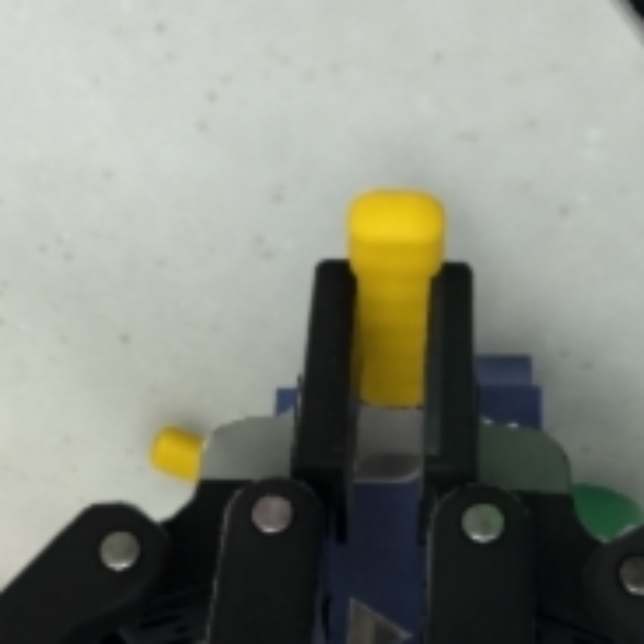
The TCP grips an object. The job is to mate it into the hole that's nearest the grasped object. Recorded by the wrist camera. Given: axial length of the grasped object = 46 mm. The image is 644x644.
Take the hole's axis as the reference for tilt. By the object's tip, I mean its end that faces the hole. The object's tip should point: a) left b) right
b
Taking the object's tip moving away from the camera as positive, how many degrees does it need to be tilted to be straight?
10°
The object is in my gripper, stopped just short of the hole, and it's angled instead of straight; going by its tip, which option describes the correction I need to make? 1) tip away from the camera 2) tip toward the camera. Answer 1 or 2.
1
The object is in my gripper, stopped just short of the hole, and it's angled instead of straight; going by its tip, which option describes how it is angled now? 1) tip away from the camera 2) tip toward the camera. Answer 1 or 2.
2
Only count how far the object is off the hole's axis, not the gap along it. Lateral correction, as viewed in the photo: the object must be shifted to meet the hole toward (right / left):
Left
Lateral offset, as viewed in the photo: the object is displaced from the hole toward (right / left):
Right
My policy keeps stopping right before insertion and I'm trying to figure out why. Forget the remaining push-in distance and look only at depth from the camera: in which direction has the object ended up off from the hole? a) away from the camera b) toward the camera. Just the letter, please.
a
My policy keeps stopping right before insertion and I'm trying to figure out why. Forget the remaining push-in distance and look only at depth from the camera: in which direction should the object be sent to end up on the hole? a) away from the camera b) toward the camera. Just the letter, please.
b
